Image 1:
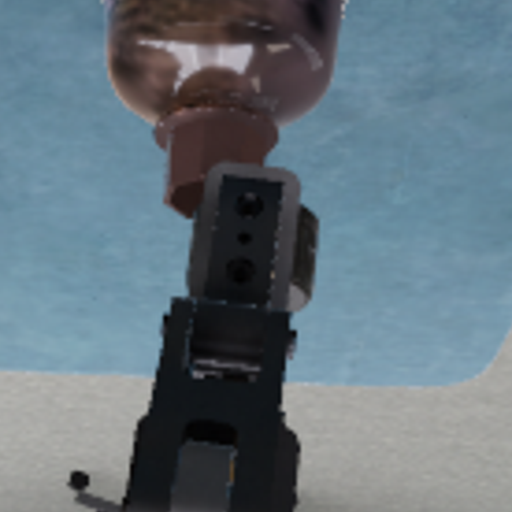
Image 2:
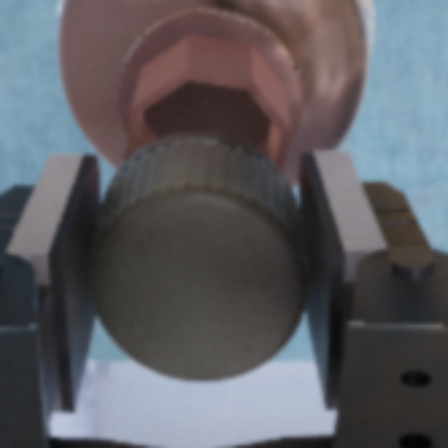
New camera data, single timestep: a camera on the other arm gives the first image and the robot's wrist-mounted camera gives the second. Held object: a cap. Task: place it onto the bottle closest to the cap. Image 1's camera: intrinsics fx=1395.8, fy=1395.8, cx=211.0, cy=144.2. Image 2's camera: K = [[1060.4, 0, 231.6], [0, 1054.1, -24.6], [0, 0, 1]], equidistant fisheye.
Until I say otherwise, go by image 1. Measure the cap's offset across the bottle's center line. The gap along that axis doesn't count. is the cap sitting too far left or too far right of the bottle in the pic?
too far right

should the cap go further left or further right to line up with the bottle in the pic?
further left

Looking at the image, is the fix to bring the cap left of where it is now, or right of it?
The fix is to bring it left.

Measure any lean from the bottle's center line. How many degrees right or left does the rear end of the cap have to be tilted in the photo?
4° right.

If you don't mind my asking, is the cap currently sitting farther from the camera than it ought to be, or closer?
farther

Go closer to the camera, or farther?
Closer.

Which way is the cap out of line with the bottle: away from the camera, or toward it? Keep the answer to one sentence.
It is out of line away from the camera.
